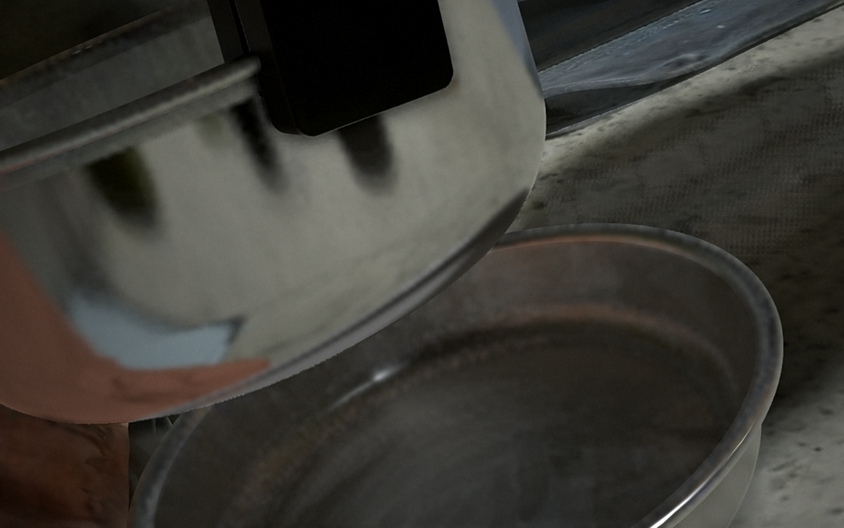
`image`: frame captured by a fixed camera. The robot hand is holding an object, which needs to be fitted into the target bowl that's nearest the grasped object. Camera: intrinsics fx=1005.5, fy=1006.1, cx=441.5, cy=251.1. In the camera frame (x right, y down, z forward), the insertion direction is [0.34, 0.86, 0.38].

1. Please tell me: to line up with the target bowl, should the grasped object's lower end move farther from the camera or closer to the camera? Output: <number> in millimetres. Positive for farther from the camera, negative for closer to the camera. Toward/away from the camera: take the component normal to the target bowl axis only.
+12
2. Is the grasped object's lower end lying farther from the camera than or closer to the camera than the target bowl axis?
closer
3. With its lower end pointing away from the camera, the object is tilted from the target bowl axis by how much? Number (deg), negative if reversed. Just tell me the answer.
-0.6
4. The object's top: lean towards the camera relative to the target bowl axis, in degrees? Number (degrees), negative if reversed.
-0.6
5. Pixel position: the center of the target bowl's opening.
[437, 383]
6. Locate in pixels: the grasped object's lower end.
[280, 265]
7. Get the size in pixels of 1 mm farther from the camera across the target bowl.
2.5
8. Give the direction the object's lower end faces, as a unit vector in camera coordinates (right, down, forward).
[0.34, 0.86, 0.37]
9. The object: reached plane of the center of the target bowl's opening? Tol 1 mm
no
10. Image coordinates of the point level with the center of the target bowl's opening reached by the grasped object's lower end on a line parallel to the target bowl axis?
[366, 451]
